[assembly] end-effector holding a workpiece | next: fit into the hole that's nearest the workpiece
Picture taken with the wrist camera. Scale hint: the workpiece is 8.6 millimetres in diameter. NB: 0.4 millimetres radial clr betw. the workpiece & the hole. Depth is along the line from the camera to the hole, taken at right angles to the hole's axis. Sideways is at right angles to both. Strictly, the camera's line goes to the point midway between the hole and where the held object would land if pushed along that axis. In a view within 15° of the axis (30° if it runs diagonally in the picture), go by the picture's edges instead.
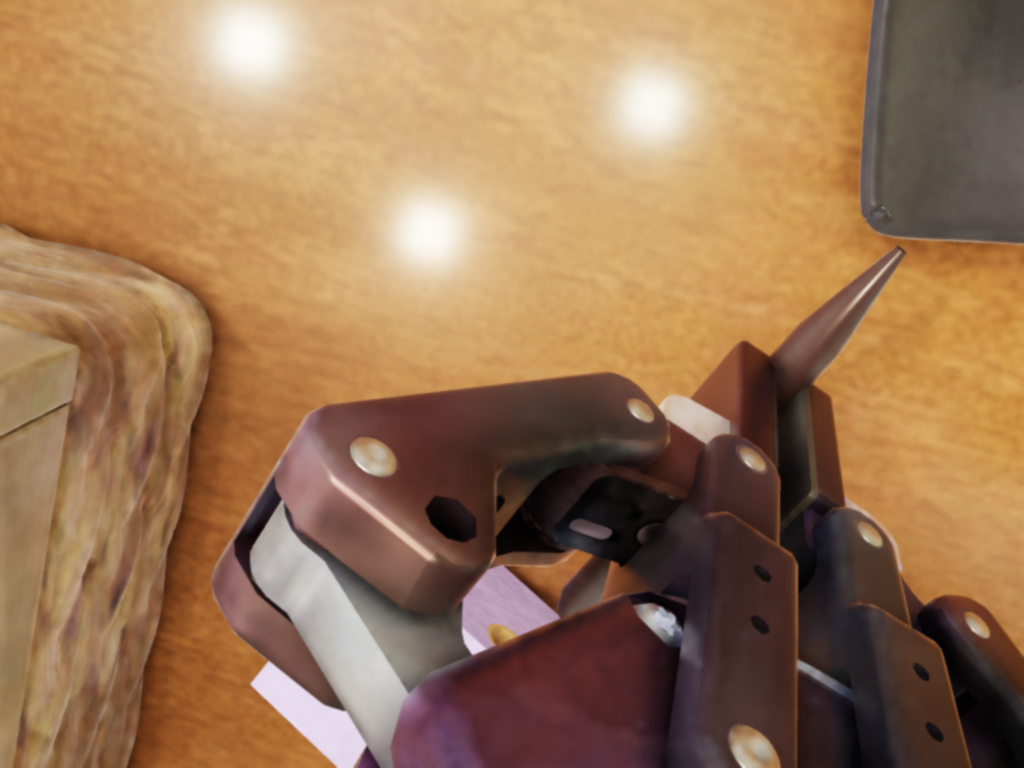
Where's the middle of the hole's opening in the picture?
(508, 643)

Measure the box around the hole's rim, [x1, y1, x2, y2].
[490, 626, 525, 660]

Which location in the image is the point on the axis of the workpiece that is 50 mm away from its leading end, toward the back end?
(709, 458)

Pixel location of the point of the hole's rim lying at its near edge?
(501, 650)

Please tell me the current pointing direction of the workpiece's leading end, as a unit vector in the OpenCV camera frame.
[-0.51, 0.69, 0.52]

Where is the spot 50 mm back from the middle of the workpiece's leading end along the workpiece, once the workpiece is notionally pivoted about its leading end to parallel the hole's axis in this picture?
(722, 440)

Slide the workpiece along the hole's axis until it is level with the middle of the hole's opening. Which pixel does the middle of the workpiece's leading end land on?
(518, 667)

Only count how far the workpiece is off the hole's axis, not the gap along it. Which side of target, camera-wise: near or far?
Near.

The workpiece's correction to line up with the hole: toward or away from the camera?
Away

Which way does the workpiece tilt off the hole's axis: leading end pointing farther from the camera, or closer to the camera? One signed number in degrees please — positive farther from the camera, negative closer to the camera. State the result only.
14.8

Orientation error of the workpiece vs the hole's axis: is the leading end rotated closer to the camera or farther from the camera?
Farther
